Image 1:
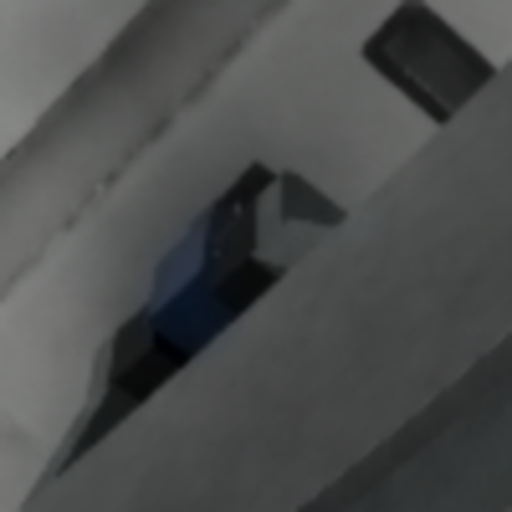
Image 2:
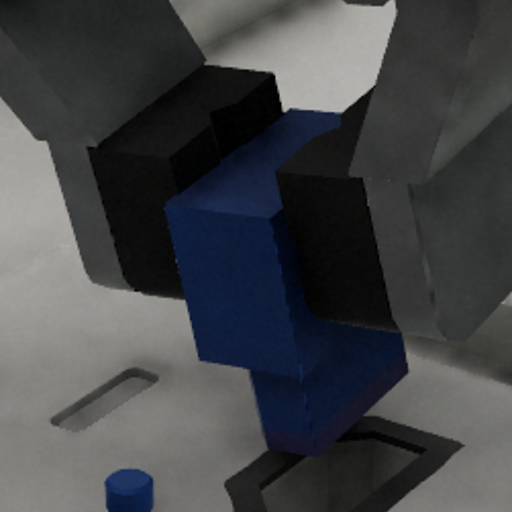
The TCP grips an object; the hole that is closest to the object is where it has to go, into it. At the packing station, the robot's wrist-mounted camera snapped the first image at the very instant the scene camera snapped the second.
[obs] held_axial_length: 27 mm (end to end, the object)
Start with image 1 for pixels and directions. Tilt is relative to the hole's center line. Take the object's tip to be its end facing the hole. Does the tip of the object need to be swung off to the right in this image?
No.
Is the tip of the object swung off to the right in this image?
Yes.
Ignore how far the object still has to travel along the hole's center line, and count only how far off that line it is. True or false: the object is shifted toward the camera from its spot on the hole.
True
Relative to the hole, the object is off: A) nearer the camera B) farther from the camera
A
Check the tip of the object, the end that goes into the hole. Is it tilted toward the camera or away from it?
Toward the camera
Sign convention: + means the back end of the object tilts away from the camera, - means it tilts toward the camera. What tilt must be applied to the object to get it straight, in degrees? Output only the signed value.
-10
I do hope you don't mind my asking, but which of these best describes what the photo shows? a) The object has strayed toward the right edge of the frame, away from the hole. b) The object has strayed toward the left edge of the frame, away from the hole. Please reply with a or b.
b
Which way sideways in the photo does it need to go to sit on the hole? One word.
right
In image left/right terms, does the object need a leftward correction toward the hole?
No
